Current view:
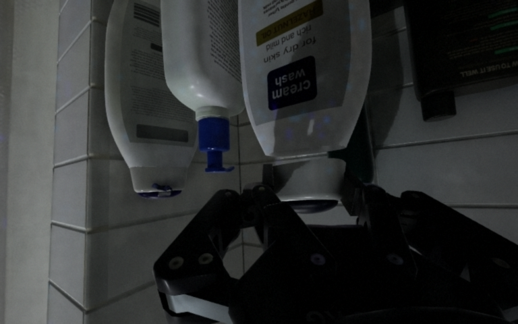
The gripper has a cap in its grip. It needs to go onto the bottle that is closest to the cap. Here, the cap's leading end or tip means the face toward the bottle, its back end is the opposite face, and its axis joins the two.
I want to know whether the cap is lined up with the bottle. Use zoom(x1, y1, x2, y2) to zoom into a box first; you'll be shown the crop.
zoom(280, 100, 420, 240)
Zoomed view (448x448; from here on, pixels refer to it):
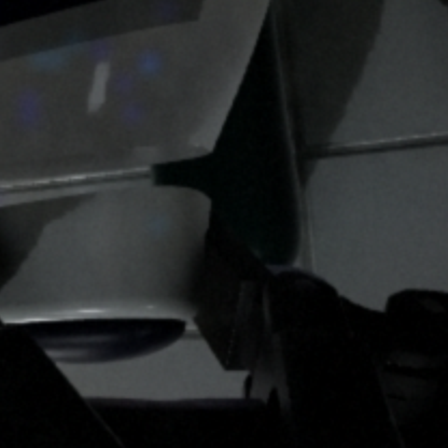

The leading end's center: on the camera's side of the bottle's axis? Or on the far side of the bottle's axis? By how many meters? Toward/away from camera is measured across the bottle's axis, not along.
Unclear from this view: probably between 0.007 m to the camera's side and 0.010 m to the far side. A closer look or another angle would help.

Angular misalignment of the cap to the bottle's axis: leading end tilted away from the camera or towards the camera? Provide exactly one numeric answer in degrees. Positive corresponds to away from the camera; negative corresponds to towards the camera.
10

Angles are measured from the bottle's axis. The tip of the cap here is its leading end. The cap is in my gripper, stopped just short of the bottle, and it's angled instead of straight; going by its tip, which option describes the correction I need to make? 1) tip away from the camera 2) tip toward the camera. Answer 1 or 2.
2
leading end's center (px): x=76, y=213
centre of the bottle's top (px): x=74, y=165
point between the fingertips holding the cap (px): x=70, y=239
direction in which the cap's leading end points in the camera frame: [0.01, -0.97, 0.26]

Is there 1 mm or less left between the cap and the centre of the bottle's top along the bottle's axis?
no
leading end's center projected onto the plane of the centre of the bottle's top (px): x=72, y=166
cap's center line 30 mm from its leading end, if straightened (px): x=84, y=341
